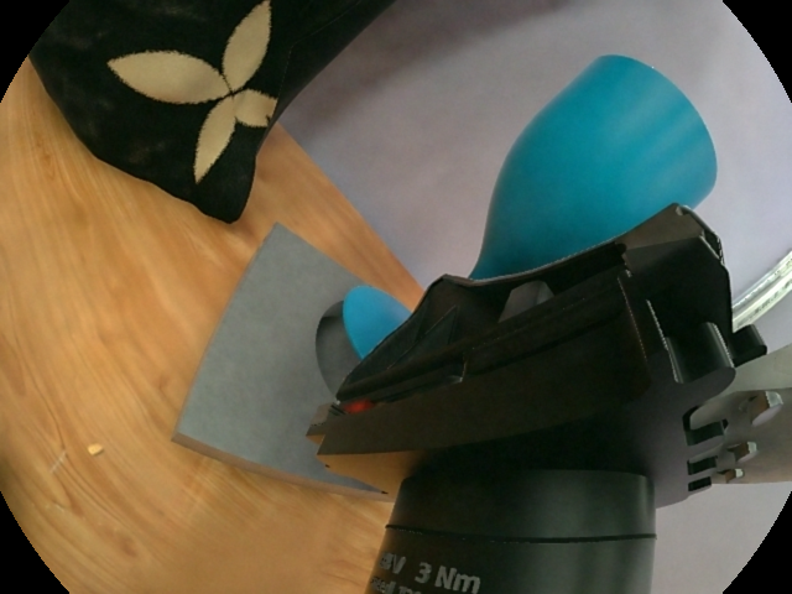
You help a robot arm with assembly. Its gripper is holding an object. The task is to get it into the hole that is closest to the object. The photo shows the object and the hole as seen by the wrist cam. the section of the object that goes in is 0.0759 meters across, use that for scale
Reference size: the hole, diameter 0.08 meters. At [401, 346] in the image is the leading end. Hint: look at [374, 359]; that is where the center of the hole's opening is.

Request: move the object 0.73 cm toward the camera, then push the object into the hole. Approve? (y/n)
No. That move goes the wrong way. Tilt the object's back end 8° down in the image and 9° toward the camera, pivoting on its leading end. Move the object 0.73 cm away from the camera. Then guide it straight in.
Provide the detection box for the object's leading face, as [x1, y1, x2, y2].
[341, 288, 449, 413]
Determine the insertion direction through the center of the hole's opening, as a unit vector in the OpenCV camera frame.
[-0.69, 0.48, 0.54]
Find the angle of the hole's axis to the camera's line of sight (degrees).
48°
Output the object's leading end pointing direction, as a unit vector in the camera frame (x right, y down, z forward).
[-0.69, 0.62, 0.37]
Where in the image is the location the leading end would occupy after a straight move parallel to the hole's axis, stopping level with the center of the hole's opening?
[367, 364]
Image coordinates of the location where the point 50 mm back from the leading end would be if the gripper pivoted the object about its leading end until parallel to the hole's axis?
[482, 299]
